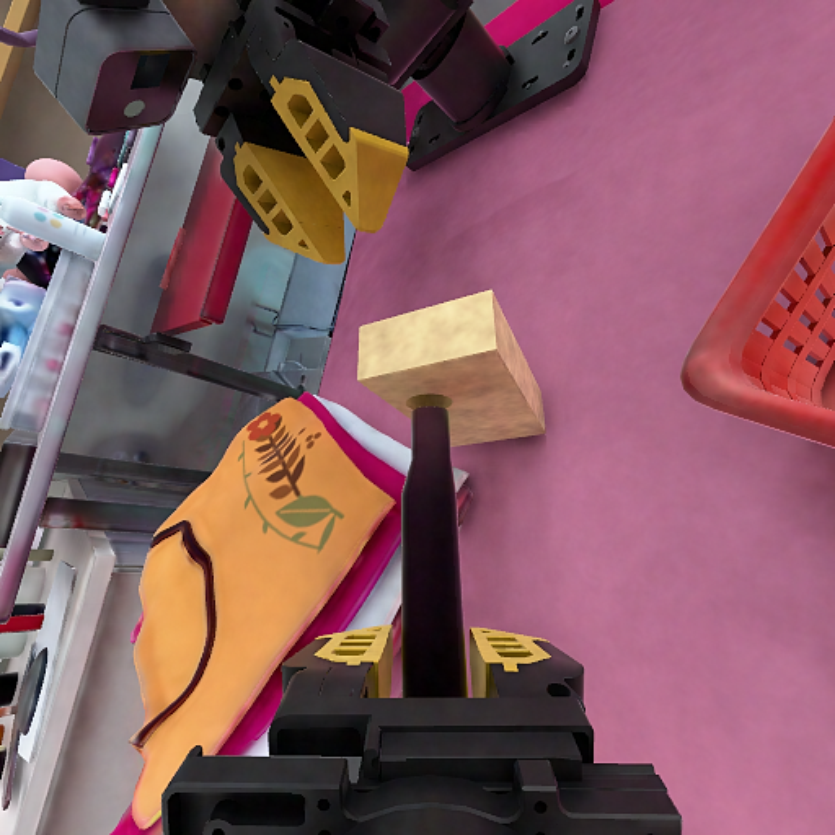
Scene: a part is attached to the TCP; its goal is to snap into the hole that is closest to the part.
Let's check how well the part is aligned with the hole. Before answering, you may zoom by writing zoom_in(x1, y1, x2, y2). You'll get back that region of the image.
zoom_in(220, 310, 500, 590)
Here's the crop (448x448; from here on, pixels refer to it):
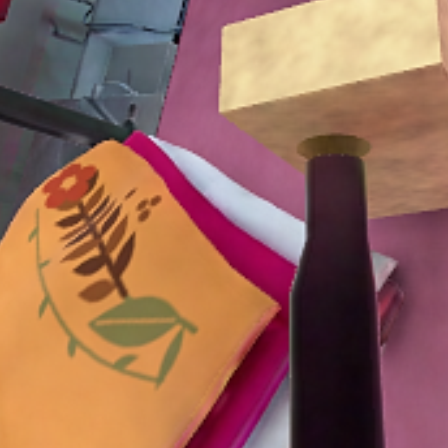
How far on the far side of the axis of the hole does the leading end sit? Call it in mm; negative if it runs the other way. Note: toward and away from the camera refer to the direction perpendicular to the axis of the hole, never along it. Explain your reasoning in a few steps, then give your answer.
Leading end at x=335, y=162, hole at x=333, y=148
Gap along the axis ≈ 11.4 mm
Pushed straight in, it lands at x=334, y=126
Its miss has a component of 21.9 px nearer to the camera
Scale that way ≈ 1.3 px/mm
Offset = 21.9 / 1.3 = 16.8 mm
Answer: -16.8
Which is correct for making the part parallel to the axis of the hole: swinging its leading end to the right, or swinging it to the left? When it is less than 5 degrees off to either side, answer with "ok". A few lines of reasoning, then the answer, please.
Leading end at x=335, y=162
50 mm back along its center line: x=335, y=337
If it were straight, that would be at x=339, y=337
The difference has a component of 3.7 px to the left
At about 3.76 px/mm, that's 3.7 / 3.76 = 1.0 mm
Its rear end leans asin(1.0 / 50) = 1° that way, so its leading end points to the right
Answer: ok
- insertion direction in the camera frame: [-0.01, -0.93, 0.36]
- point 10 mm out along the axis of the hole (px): x=334, y=178
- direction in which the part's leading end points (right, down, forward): [0.01, -0.94, 0.35]
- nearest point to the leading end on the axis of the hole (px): x=334, y=182
